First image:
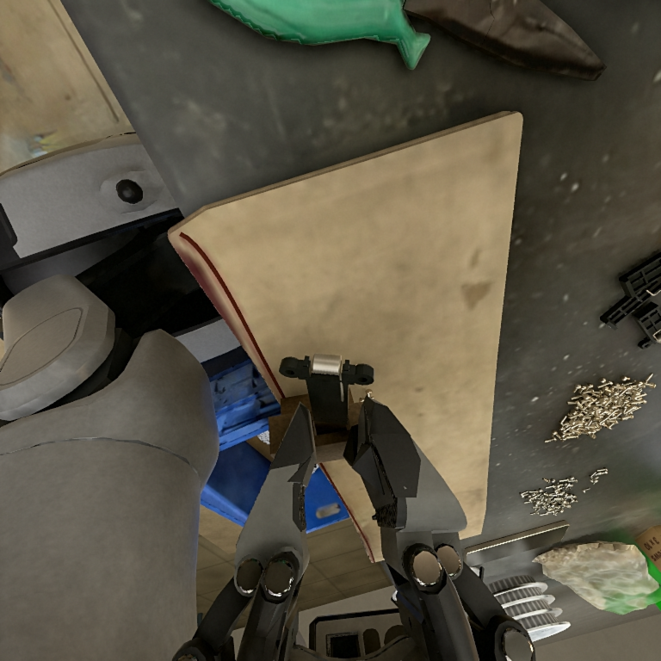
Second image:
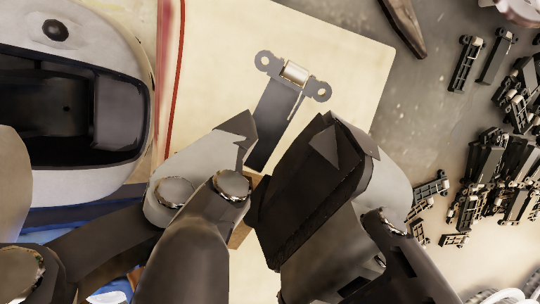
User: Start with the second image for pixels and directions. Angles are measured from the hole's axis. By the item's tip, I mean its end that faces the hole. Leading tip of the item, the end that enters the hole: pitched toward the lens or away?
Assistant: Toward the lens
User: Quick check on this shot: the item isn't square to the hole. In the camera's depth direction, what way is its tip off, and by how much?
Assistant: Toward the camera, 5°
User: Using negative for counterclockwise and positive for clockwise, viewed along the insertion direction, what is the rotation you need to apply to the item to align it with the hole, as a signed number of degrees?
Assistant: -16°
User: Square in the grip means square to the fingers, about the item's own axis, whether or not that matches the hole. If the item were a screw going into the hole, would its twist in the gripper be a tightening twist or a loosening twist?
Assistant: It would be a tightening twist of 11 degrees.
